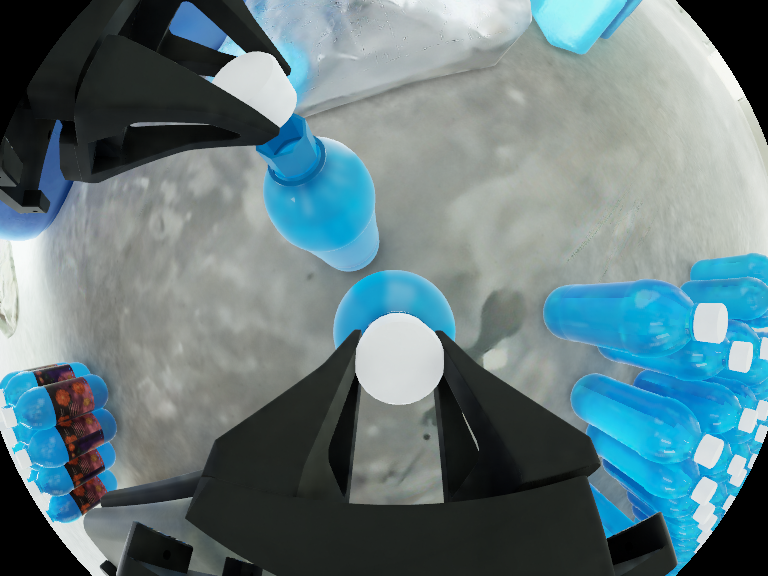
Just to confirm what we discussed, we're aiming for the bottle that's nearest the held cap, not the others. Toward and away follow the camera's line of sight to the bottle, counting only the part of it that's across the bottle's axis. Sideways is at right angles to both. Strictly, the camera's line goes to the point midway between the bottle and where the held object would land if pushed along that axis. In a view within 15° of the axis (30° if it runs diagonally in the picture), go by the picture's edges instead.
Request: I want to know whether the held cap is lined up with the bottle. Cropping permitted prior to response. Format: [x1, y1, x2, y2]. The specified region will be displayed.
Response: [200, 40, 350, 190]
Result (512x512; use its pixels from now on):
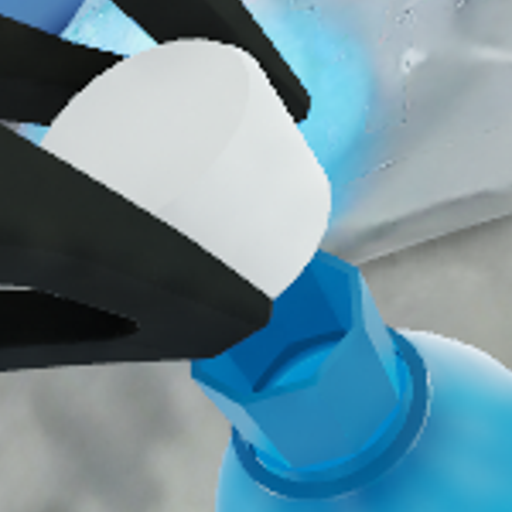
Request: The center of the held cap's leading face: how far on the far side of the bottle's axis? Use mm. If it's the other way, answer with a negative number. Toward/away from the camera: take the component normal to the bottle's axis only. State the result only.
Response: +13.6
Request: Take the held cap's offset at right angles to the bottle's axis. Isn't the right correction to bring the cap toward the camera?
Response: Yes
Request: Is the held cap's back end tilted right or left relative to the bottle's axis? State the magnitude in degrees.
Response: 5° left
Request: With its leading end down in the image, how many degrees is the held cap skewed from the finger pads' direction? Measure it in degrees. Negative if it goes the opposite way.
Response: 0
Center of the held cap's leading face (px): (220, 232)
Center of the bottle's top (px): (274, 320)
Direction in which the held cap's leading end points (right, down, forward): [0.06, -0.05, 1.00]
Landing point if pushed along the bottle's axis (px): (236, 258)
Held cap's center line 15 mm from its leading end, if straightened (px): (176, 163)
